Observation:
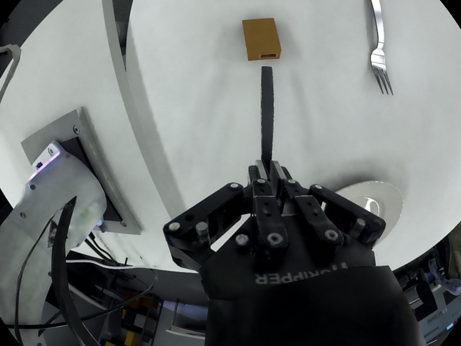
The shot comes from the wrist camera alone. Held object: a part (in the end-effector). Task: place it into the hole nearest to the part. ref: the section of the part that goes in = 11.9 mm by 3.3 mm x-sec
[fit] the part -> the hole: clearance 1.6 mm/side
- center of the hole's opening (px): (268, 55)
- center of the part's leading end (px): (266, 67)
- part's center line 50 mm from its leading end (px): (267, 117)
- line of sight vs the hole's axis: 61.2°
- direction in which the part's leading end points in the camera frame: [0.02, -0.99, -0.11]
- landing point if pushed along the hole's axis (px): (264, 54)

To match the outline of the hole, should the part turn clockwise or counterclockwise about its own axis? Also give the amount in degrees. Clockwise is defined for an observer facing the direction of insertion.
Can't tell exactly from this view: somewhere between 5.0° clockwise and 33.0° counterclockwise. A closer look or another angle would help.

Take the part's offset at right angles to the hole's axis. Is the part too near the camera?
Yes

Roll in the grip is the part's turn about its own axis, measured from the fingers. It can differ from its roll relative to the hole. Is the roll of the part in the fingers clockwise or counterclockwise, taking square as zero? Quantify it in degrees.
Can't tell exactly from this view: somewhere between 26.0° clockwise and 12.0° counterclockwise. I'd look again from closer, or from another side.

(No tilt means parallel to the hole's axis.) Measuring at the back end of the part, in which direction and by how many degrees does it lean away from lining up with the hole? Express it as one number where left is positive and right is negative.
+6.6°

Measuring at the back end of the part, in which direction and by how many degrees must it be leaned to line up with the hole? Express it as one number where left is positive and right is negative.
-6.6°

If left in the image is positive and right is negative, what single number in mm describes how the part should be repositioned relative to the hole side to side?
-3 mm
